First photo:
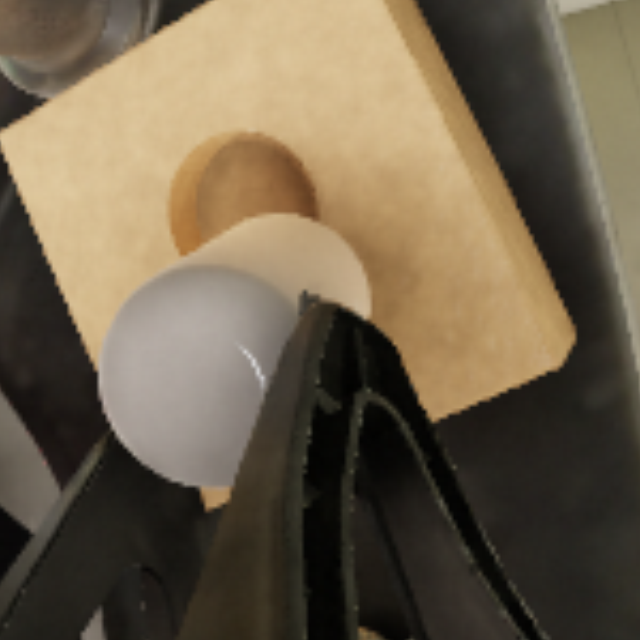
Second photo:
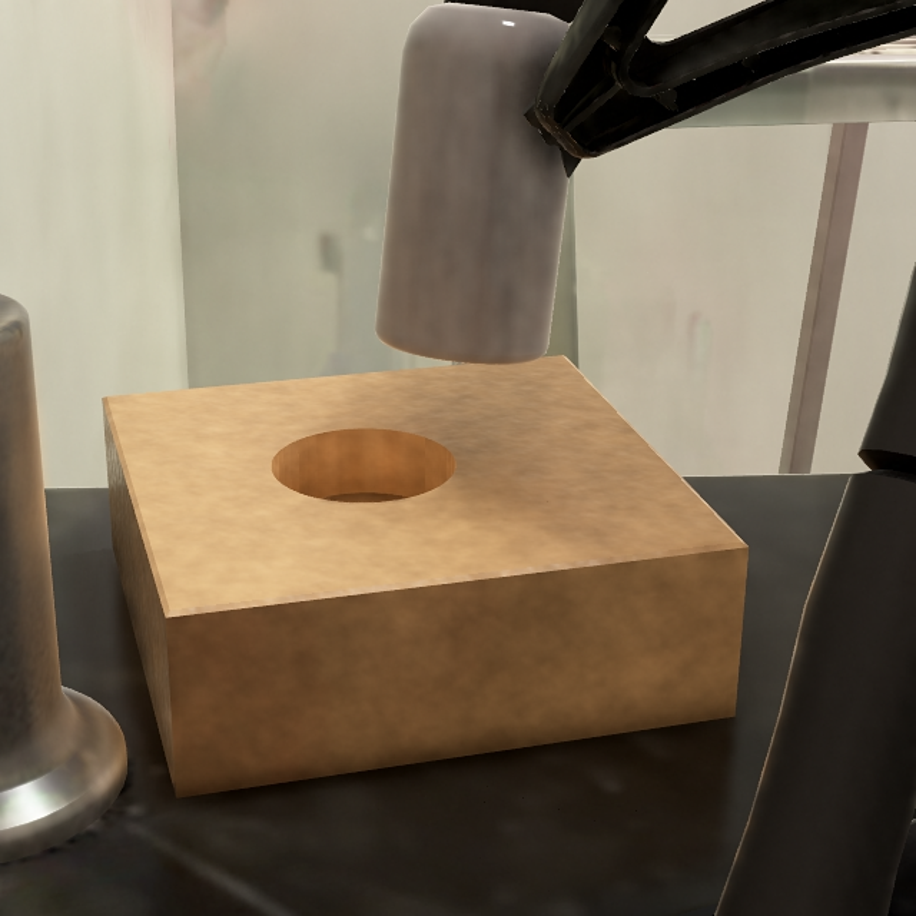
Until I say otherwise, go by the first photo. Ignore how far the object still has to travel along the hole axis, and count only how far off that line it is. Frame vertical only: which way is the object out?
Toward the bottom
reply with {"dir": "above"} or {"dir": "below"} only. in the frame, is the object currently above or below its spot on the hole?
{"dir": "below"}
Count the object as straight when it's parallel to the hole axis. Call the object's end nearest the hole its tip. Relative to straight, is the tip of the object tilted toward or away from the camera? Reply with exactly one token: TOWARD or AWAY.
AWAY
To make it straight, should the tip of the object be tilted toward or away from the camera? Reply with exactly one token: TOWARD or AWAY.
TOWARD
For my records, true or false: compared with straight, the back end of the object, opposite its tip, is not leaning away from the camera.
True
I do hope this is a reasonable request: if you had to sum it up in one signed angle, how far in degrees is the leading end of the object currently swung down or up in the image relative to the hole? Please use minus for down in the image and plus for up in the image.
+6°
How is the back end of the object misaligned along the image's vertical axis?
Tilted down
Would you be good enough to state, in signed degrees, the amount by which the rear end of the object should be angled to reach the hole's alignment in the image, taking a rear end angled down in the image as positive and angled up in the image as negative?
-6°
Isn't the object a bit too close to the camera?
Yes
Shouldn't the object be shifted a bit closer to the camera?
No
